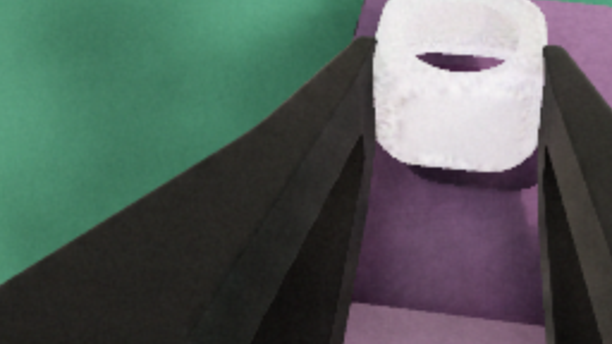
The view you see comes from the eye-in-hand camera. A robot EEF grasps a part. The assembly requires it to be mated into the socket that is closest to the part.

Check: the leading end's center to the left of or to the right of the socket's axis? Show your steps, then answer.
Leading end at [458, 103], socket at [476, 121]
Gap along the axis ≈ 14.2 mm
Pushed straight in, it lands at [453, 161]
Its miss has a component of 19.4 px to the left
Scale that way ≈ 5.56 px/mm
Offset = 19.4 / 5.56 = 3.5 mm
Answer: Left
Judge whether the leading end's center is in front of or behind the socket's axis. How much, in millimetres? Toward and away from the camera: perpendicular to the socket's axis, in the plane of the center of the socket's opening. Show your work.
Leading end at [458, 103], socket at [476, 121]
Gap along the axis ≈ 14.2 mm
Pushed straight in, it lands at [453, 161]
Its miss has a component of 42.3 px toward the viewer
Scale that way ≈ 4.35 px/mm
Offset = 42.3 / 4.35 = 9.7 mm
Answer: 9.7 mm in front
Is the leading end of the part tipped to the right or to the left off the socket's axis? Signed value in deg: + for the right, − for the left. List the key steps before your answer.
Leading end at [458, 103]
10 mm back along its center line: [460, 58]
If it were straight, that would be at [462, 58]
The difference has a component of 1.9 px to the left
At about 6.37 px/mm, that's 1.9 / 6.37 = 0.3 mm
Its back end leans asin(0.3 / 10) = 2° that way, so its leading end points to the right
Answer: 2
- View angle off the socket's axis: 43°
